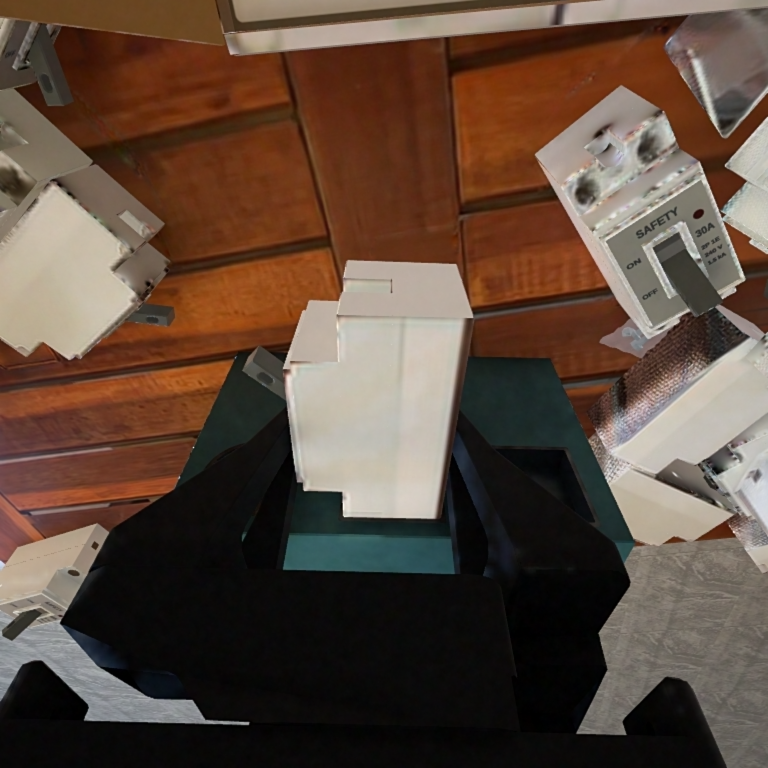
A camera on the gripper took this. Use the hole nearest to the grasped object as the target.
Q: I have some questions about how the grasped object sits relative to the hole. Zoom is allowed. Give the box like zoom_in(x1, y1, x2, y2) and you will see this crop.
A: zoom_in(190, 210, 570, 590)
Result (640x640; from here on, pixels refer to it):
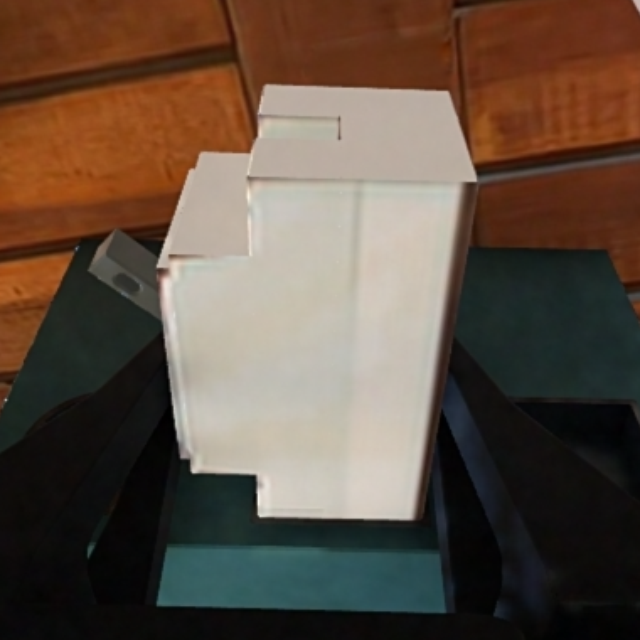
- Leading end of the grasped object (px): [340, 456]
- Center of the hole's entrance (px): [340, 453]
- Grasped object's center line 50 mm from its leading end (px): [349, 276]
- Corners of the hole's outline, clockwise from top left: [271, 396], [411, 399], [423, 520], [258, 516]
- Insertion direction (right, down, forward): [-0.02, 0.79, 0.61]
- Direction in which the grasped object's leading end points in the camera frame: [-0.02, 0.78, 0.63]
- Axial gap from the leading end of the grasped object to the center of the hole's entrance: 1.8 mm
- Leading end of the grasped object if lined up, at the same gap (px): [341, 448]
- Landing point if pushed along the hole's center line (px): [339, 462]
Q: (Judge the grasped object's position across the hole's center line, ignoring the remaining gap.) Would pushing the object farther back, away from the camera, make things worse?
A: No
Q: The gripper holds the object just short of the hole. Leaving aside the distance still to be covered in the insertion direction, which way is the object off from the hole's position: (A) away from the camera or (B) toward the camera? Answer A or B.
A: B
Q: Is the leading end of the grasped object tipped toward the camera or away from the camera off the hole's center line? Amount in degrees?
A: Away, 1 degree
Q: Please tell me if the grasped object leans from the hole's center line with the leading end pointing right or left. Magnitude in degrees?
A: Left, 1 degree
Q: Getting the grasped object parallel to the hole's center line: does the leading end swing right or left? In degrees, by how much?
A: Right, 1 degree
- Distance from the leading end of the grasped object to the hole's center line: 2.5 mm
